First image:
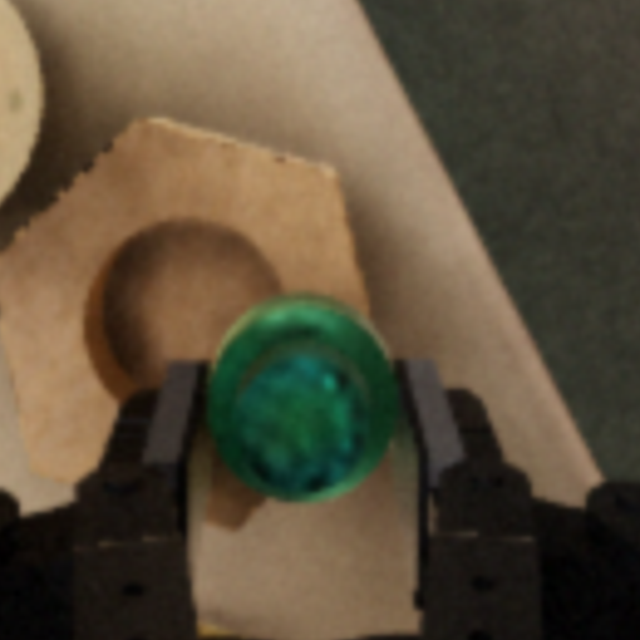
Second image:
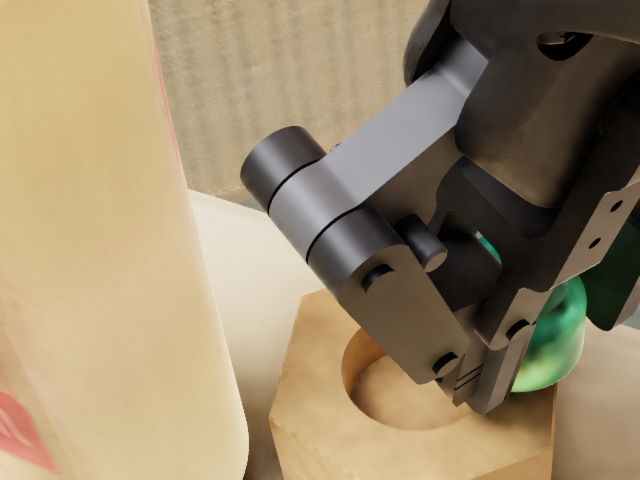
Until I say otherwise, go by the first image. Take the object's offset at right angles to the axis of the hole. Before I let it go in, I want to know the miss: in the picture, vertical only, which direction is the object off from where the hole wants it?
Down

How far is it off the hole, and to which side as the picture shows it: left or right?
20.9 mm to the right
